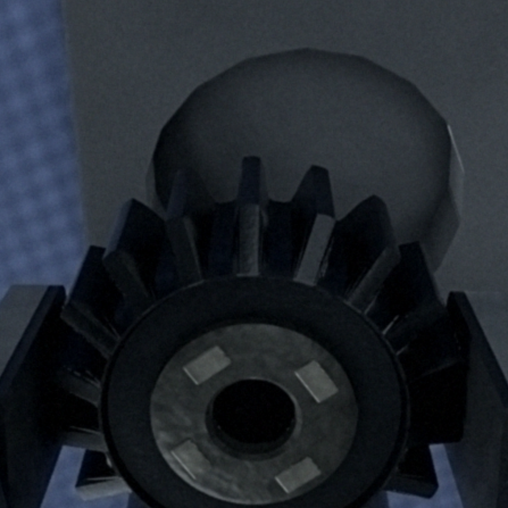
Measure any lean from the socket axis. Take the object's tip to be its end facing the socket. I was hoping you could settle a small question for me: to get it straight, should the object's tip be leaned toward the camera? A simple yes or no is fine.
Yes
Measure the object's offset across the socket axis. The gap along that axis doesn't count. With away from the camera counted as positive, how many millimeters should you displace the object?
-2 mm
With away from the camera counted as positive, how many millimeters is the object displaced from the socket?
2 mm
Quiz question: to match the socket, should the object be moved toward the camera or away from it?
Toward it
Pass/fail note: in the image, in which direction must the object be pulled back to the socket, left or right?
Right
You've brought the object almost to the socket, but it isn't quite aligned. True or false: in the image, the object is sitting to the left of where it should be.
True
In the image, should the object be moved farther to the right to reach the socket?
Yes
